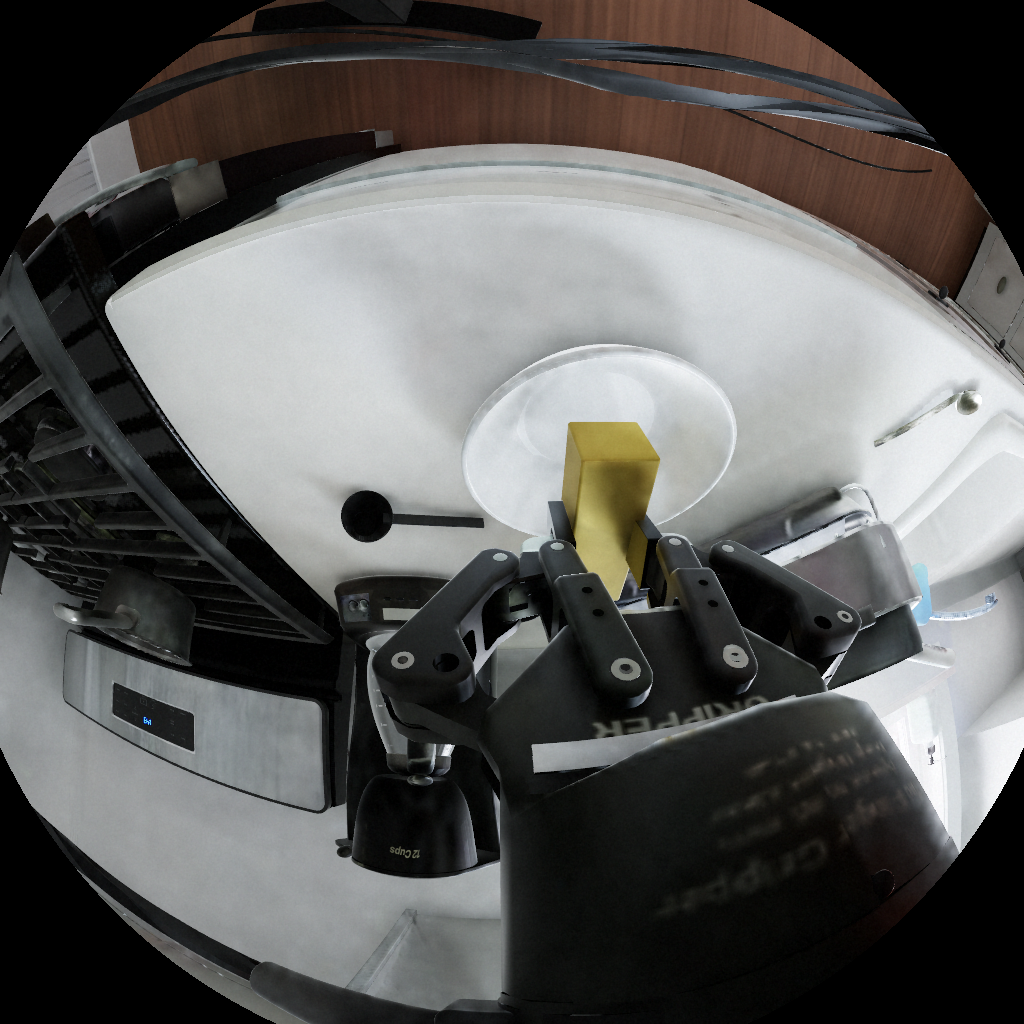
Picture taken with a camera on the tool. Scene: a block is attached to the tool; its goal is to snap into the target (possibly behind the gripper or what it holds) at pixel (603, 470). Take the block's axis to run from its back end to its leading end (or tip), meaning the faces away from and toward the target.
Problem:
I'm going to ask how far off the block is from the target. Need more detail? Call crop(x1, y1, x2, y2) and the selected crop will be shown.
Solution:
crop(200, 100, 780, 680)
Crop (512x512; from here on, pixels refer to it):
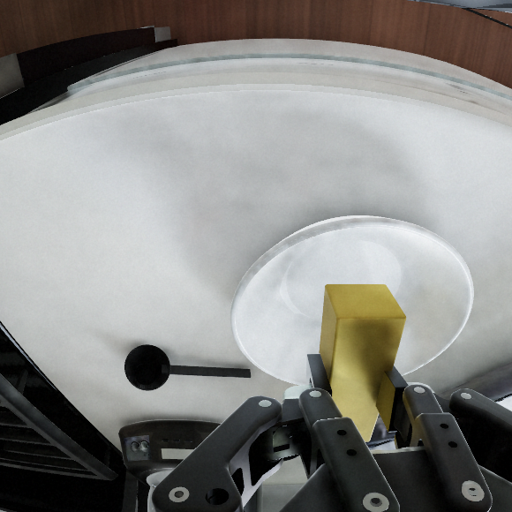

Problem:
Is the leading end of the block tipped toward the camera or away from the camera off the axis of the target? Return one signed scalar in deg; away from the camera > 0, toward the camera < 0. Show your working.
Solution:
If it were straight, the block would be seen about 56° from end-on
It's seen about 42° from end-on
Its back end leans 56 - 42 = 14° toward the camera, so its leading end points away from the camera
Final answer: +14

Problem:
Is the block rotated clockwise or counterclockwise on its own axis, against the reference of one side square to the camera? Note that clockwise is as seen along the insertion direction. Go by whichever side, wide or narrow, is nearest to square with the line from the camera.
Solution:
Clockwise

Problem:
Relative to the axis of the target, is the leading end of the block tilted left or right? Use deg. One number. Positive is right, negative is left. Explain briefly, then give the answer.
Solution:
Leading end at [345, 354]
20 mm back along its center line: [352, 382]
If it were straight, that would be at [351, 388]
The difference has a component of 2.9 px right
At about 2.08 px/mm, that's 2.9 / 2.08 = 1.4 mm
Its back end leans asin(1.4 / 20) = 4° that way, so its leading end points left
Final answer: -4
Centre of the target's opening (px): [355, 327]
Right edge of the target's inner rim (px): [466, 307]
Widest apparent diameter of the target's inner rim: 232 px
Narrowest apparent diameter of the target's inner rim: 156 px
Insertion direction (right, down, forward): [-0.02, -0.83, 0.56]
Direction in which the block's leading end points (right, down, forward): [-0.02, -0.67, 0.74]
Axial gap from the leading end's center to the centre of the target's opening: 16.7 mm
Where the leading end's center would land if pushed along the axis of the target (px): [341, 329]
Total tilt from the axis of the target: 14 degrees
